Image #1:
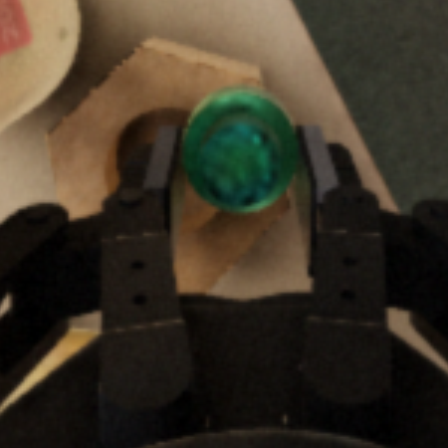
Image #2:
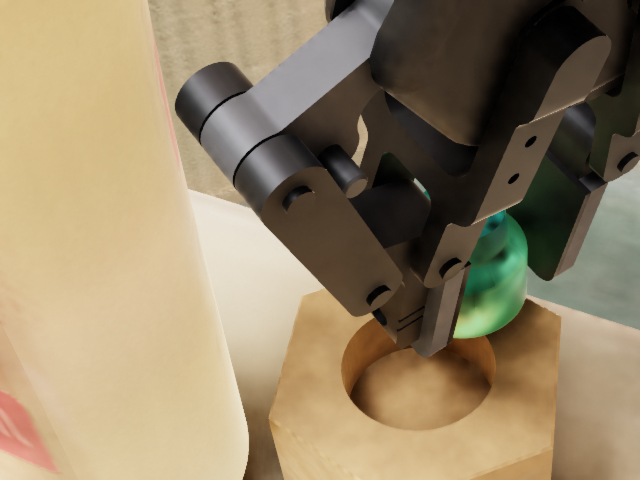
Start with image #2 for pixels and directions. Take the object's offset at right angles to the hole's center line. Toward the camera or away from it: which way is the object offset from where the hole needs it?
Away
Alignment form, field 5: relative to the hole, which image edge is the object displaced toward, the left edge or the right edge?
Right edge
